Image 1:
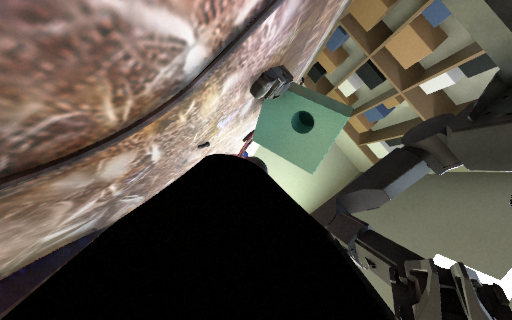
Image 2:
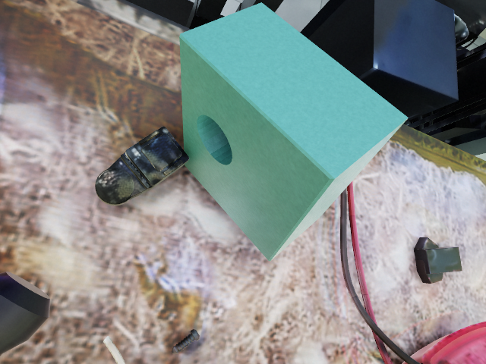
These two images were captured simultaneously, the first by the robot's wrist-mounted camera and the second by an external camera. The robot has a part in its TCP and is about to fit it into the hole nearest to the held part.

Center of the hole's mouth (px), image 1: [302, 122]
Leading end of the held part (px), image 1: [258, 164]
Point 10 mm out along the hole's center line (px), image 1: [298, 125]
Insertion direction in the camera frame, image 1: [0.50, -0.43, 0.75]
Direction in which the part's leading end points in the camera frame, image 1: [0.59, -0.64, 0.49]
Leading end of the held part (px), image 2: [28, 285]
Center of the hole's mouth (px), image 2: [213, 140]
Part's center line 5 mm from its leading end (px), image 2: [13, 302]
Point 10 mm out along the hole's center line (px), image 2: [192, 153]
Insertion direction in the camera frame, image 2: [0.74, -0.52, 0.42]
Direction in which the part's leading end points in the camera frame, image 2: [0.49, -0.74, 0.45]
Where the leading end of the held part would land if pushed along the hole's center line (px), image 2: [227, 158]
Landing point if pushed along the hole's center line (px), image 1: [296, 129]

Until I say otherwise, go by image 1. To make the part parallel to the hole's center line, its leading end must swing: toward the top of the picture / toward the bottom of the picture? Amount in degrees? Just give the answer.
18 degrees down

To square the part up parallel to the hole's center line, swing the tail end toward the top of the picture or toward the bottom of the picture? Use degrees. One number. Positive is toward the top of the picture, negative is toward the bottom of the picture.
+18

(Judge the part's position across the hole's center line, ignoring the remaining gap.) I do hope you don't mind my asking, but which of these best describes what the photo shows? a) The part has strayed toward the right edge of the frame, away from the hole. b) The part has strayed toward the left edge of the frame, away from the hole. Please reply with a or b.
b

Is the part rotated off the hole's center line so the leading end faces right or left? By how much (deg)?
8 degrees right

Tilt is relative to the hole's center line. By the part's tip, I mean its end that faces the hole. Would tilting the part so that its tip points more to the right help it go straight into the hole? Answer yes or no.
no

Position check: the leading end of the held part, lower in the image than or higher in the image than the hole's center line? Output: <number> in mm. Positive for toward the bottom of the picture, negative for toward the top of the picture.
+7

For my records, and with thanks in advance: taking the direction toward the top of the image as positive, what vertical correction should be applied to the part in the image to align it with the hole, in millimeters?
+7 mm

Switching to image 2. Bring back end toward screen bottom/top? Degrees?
Toward screen top, 18°

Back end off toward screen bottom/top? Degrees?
Toward screen bottom, 18°

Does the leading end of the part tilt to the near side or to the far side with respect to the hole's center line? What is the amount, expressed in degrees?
7 degrees to the far side

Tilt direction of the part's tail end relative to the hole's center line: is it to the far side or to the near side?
Near side
